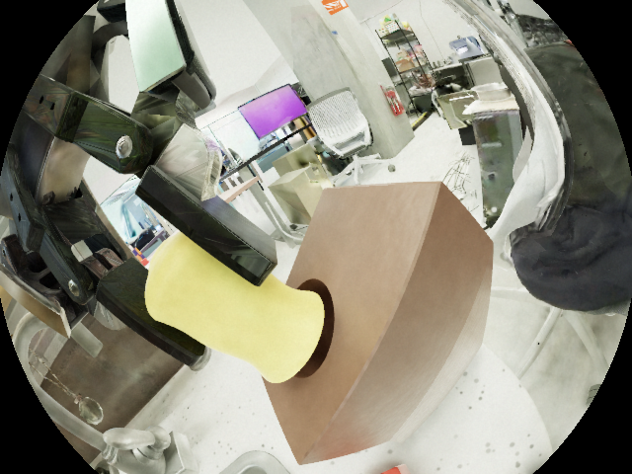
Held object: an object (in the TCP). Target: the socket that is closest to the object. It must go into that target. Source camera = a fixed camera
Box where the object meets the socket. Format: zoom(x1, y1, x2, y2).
zoom(80, 114, 440, 474)
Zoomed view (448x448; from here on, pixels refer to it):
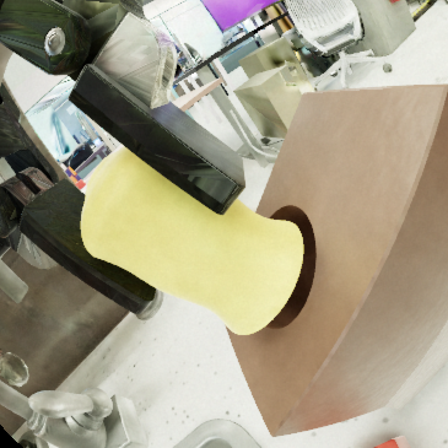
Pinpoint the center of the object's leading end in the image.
x=260, y=276
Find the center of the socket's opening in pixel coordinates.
x=276, y=266
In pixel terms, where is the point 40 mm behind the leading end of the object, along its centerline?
x=126, y=194
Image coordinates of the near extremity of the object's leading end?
x=297, y=284
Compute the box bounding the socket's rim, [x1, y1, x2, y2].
[249, 205, 315, 329]
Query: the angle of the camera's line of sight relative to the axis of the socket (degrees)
61°
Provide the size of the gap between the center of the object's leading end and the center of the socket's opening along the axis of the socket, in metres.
0.006 m
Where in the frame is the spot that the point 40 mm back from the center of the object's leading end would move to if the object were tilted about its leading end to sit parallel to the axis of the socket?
x=108, y=238
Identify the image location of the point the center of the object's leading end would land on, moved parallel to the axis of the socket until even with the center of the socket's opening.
x=280, y=279
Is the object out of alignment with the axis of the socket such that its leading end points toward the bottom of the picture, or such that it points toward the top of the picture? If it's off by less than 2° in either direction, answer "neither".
Down
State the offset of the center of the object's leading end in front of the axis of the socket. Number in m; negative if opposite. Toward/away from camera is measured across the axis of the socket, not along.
0.003
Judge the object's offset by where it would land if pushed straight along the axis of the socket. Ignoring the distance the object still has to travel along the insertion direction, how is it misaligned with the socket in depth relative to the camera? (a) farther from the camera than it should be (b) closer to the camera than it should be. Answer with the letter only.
b
